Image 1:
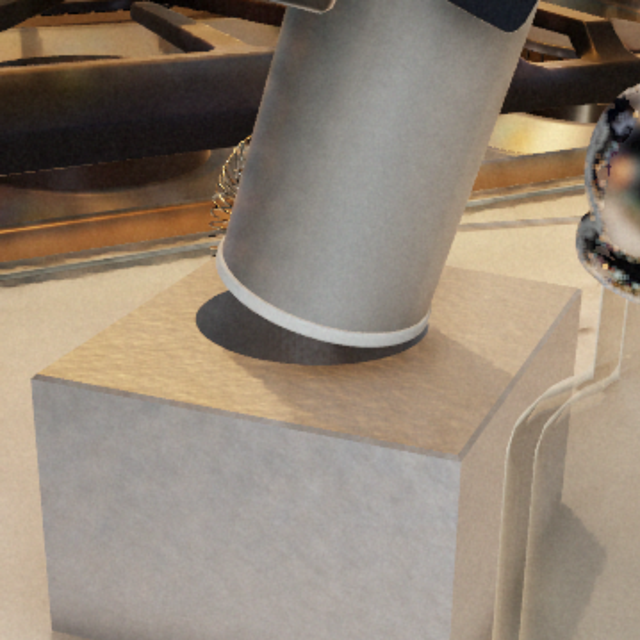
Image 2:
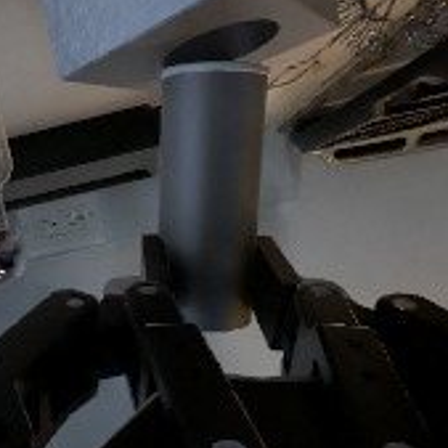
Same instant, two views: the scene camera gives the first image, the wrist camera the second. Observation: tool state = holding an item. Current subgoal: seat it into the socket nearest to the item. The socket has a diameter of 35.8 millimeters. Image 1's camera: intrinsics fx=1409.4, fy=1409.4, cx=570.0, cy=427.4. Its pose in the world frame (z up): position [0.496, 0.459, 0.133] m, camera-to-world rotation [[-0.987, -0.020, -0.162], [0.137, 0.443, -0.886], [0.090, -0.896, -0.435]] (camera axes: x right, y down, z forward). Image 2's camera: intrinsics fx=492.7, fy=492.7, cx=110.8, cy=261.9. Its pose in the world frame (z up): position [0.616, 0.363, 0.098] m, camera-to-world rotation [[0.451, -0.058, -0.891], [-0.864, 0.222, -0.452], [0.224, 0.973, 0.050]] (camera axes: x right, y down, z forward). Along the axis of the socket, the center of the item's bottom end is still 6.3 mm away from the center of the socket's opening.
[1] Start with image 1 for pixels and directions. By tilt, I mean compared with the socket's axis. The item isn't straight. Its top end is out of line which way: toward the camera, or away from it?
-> toward

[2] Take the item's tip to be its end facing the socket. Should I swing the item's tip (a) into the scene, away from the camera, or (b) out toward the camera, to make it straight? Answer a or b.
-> b

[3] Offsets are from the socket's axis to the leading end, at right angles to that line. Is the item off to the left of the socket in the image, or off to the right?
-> It's off to the right.

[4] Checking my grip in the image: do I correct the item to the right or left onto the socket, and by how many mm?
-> Left, 1.5 mm

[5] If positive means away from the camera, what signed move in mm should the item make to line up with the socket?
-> +2.6 mm

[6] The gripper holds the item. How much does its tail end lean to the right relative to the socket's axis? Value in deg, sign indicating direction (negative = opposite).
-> 14.4

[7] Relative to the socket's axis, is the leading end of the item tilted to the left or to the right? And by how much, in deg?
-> Left, 14.4 degrees
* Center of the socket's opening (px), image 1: (313, 319)
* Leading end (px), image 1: (323, 287)
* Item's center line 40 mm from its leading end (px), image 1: (400, 43)
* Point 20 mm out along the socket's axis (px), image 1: (315, 195)
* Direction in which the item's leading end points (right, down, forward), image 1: [-0.35, 0.80, 0.49]
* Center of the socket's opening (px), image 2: (219, 48)
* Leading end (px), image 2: (214, 70)
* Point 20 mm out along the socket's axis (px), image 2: (233, 112)
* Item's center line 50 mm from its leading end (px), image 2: (206, 231)
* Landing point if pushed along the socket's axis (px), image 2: (210, 50)
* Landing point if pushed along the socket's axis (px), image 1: (323, 325)

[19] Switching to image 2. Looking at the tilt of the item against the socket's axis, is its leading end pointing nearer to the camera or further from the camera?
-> Nearer
